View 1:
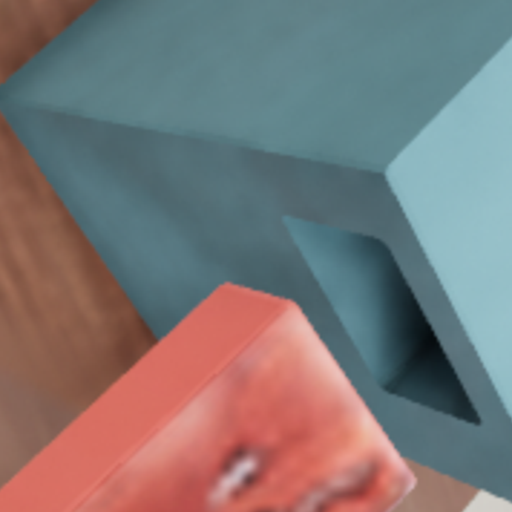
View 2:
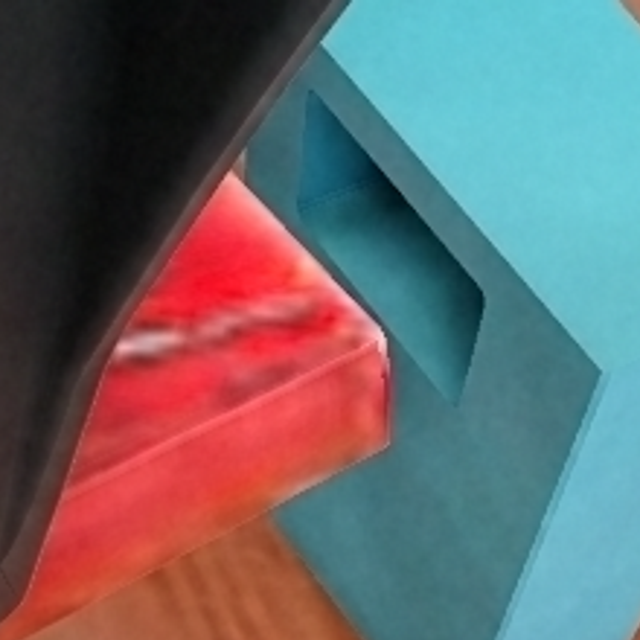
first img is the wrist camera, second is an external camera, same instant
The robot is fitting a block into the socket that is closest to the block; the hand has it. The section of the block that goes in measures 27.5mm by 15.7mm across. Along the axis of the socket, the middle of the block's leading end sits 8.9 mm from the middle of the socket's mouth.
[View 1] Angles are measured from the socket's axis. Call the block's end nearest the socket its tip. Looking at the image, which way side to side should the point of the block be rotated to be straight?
Left
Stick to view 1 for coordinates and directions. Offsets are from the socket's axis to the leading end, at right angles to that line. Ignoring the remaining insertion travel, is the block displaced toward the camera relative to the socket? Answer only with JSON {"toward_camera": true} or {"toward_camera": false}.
{"toward_camera": false}
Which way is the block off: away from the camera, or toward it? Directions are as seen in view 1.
away
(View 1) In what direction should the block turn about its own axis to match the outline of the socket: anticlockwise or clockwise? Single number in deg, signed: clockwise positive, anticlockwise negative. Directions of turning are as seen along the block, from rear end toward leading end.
+8
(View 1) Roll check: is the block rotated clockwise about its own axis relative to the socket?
no
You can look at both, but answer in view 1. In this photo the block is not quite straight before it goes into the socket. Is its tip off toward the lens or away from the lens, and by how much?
Toward the lens, 3°
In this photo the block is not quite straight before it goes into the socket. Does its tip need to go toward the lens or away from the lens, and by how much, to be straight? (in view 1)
Away from the lens, 3°
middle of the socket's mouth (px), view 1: [382, 321]
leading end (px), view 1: [324, 378]
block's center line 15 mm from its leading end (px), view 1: [228, 472]
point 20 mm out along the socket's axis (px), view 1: [265, 450]
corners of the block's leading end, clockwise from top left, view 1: [224, 276], [298, 296], [426, 483], [346, 448]
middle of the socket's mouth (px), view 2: [384, 252]
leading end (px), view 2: [311, 303]
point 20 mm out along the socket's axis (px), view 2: [204, 326]
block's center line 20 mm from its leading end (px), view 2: [123, 391]
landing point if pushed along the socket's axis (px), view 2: [387, 272]
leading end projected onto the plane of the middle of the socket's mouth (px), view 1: [374, 323]
